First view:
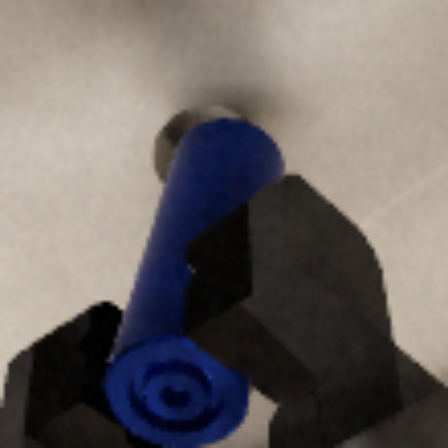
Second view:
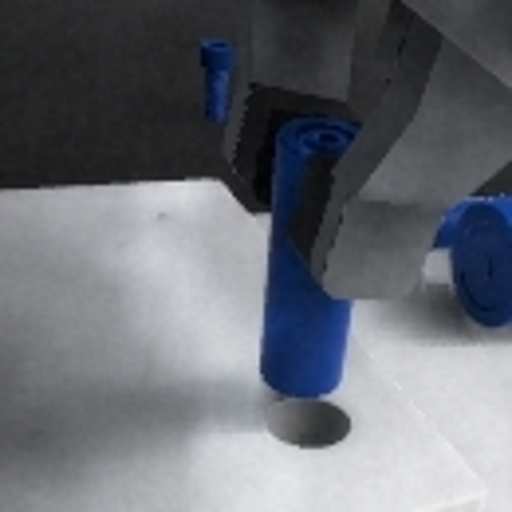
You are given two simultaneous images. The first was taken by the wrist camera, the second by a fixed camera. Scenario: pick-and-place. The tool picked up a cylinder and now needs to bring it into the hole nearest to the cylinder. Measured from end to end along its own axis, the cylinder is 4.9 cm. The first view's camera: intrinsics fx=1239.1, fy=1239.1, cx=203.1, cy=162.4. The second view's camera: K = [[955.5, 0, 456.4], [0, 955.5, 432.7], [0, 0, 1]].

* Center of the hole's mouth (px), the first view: (208, 157)
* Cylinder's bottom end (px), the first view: (229, 166)
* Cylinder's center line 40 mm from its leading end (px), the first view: (187, 343)
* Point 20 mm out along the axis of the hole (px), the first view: (201, 226)
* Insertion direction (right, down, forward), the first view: [0.05, -0.47, 0.88]
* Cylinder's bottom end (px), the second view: (300, 373)
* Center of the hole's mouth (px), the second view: (308, 421)
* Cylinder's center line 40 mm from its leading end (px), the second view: (321, 189)
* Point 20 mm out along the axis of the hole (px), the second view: (316, 334)
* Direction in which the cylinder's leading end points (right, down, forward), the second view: [-0.19, 0.74, 0.65]
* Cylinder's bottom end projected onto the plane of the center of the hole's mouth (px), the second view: (297, 408)
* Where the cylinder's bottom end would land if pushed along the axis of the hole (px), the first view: (231, 139)

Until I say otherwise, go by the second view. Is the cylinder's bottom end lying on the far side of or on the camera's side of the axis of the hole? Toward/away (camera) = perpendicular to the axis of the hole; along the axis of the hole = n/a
Far side

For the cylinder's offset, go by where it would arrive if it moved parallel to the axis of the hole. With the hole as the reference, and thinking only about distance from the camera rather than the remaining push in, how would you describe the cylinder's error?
Further from the camera than the target

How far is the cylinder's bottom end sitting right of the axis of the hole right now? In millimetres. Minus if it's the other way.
-2.3

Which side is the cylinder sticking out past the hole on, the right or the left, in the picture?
left

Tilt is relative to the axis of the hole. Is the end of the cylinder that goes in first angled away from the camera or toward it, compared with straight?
away

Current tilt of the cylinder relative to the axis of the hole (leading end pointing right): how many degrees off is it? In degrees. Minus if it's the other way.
-1

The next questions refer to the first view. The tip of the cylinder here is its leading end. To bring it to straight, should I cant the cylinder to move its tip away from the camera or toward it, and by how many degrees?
Tip away from the camera, 3°

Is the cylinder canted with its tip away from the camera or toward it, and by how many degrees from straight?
Tip toward the camera, 3°

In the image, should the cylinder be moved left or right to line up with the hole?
Left

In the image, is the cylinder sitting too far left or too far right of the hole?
Right
